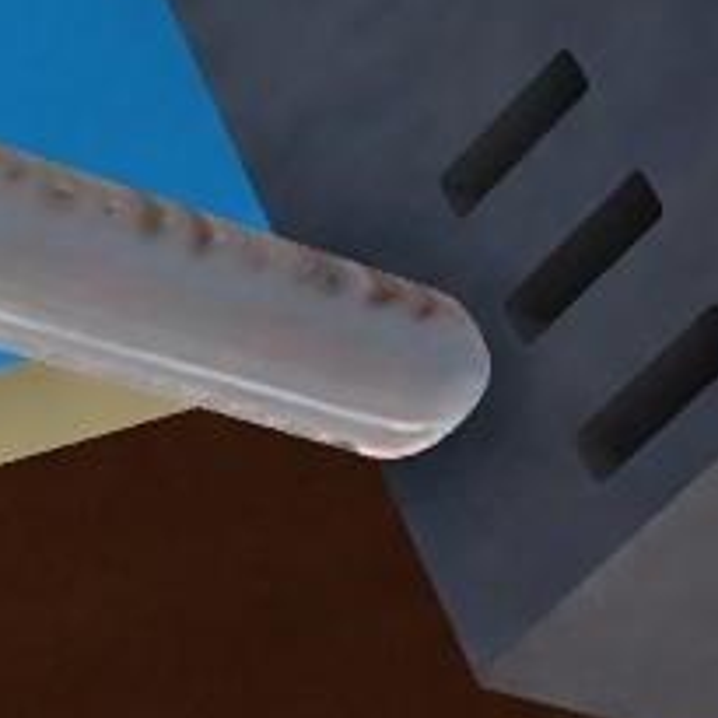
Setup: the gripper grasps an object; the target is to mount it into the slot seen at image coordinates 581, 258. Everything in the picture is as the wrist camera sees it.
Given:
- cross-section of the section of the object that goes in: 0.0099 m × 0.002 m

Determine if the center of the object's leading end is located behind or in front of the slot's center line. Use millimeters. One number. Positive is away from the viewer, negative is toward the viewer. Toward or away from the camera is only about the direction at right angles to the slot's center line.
2

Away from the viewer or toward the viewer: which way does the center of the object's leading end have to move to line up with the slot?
Toward

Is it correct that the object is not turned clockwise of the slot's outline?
Yes

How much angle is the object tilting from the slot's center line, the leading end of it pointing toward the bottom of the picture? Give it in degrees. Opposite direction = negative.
0

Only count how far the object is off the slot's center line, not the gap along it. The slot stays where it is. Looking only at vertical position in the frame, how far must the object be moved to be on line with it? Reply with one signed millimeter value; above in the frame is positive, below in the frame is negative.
+9 mm

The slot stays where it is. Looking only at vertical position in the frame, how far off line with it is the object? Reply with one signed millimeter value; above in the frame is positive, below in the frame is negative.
-9 mm
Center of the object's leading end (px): (466, 399)
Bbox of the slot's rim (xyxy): [501, 165, 666, 350]
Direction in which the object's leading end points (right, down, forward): [0.82, 0.30, 0.48]
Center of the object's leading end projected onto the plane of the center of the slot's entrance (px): (505, 411)
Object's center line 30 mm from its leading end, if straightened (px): (35, 264)
